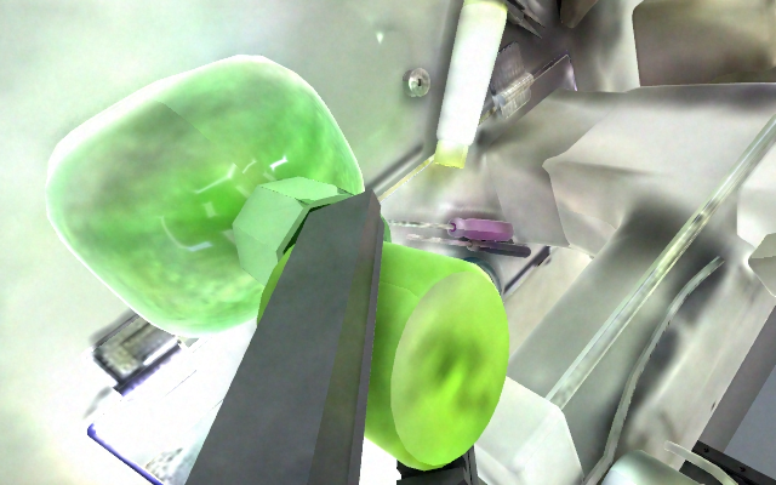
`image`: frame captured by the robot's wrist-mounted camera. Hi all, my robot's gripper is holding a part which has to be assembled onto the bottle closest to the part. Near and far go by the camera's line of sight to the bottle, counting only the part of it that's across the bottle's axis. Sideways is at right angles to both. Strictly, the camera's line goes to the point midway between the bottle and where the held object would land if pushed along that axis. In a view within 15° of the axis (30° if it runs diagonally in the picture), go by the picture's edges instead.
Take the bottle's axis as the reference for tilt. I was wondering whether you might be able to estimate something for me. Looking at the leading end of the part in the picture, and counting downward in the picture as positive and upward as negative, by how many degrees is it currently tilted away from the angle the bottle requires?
+12°
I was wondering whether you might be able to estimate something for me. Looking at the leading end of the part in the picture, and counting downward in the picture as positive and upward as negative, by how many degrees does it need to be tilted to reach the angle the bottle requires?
-12°
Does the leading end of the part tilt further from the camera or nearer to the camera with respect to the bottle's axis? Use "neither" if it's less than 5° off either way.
neither
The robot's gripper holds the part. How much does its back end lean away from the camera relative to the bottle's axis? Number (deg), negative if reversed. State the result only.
2
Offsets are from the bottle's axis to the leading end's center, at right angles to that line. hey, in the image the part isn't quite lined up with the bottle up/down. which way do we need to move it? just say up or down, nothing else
up
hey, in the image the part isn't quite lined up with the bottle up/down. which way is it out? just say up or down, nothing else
down
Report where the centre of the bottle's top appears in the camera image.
(340, 258)
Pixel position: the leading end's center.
(333, 312)
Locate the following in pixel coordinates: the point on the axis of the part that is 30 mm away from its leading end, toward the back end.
(446, 346)
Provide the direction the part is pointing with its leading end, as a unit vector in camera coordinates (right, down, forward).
[-0.70, -0.07, 0.71]
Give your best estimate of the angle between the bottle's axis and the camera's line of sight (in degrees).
34°
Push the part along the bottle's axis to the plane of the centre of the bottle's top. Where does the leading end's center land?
(317, 301)
